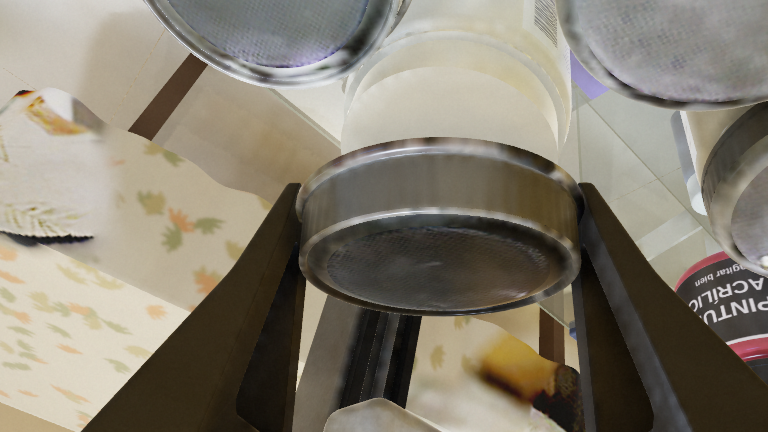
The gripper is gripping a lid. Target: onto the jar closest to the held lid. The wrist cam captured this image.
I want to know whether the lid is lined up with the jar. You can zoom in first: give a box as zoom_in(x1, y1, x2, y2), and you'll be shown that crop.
zoom_in(200, 0, 600, 400)
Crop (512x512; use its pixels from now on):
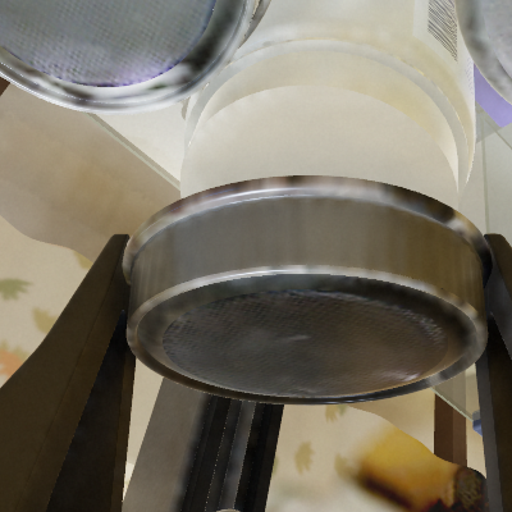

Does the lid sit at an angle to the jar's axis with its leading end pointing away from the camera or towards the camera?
towards

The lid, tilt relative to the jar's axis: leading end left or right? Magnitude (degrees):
left, 9°

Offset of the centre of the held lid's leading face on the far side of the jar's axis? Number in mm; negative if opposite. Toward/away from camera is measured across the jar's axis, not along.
-0.9

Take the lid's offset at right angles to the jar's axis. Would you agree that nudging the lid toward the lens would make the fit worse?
Yes

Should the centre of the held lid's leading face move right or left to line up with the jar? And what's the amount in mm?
left, 0.5 mm
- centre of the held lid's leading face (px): (302, 279)
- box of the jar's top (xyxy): [180, 85, 457, 298]
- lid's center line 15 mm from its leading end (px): (303, 350)
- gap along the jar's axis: 23.1 mm
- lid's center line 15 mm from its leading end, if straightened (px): (291, 338)
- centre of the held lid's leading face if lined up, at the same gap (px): (299, 282)
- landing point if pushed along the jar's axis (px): (316, 203)
